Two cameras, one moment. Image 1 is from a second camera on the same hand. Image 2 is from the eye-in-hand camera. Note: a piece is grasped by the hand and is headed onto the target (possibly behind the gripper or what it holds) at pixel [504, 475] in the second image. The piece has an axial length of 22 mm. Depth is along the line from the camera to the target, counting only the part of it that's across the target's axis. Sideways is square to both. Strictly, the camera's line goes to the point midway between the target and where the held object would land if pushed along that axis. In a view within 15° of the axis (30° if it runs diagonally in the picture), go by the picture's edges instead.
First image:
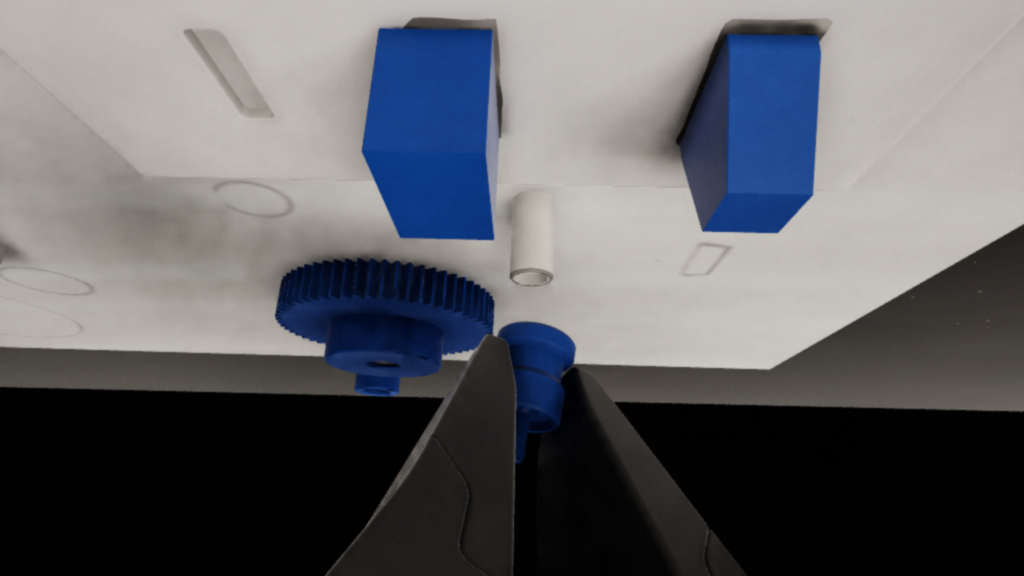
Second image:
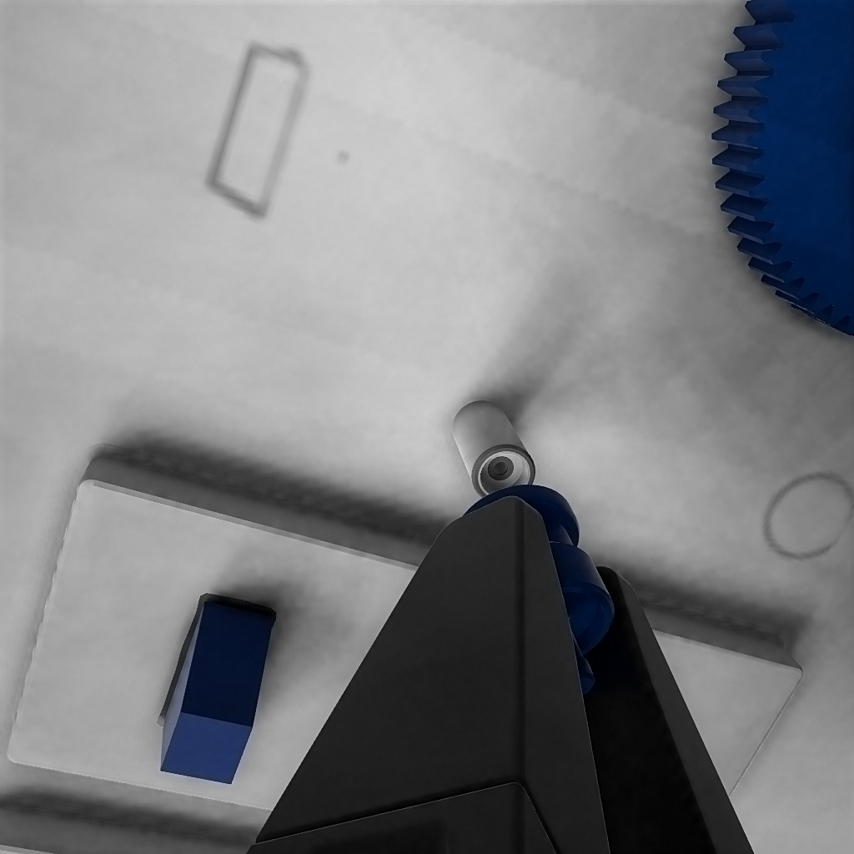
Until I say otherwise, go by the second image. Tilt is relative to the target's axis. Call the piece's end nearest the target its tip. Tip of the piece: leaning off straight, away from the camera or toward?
Toward
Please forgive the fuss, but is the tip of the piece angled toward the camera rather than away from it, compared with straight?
Yes
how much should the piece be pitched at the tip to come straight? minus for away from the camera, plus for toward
-15°
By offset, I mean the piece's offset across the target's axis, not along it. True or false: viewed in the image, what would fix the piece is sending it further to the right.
True
